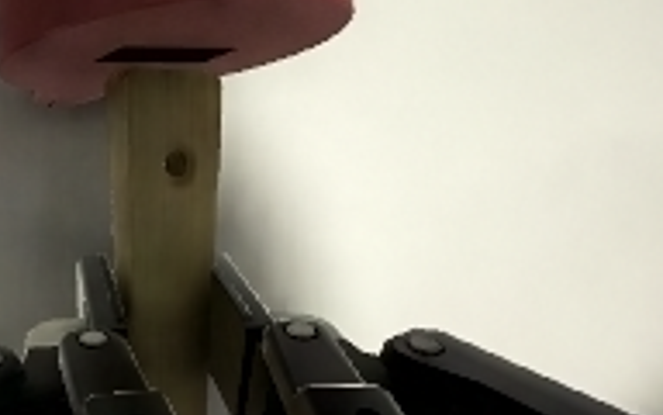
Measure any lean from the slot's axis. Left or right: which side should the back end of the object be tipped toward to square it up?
Right
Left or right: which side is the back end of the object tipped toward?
Left
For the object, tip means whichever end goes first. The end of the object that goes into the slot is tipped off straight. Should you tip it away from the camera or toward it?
away
